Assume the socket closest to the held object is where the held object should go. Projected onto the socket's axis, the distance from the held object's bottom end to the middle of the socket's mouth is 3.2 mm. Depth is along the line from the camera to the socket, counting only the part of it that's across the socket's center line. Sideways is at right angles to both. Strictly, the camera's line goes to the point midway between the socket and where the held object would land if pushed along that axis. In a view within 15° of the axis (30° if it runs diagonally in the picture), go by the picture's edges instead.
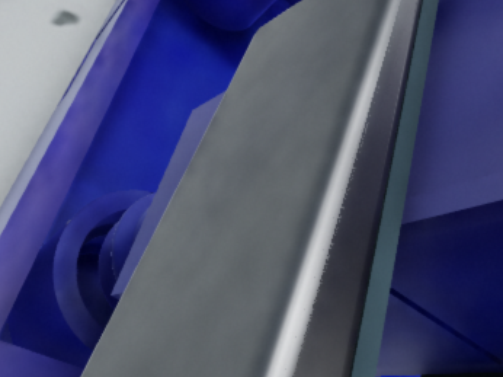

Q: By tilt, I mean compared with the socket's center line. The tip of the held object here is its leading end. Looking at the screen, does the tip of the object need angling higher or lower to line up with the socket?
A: Lower
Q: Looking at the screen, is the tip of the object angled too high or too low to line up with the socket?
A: Too high
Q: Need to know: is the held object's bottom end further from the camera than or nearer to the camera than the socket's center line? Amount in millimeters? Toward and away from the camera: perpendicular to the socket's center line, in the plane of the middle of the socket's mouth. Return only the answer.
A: 0 mm
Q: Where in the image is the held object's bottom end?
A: (151, 267)
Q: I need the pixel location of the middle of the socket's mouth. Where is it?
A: (145, 273)
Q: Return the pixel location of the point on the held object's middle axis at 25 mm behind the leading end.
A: (235, 243)
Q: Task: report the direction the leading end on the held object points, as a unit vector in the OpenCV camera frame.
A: [-0.69, 0.29, 0.67]
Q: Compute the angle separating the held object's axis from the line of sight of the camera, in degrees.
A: 30
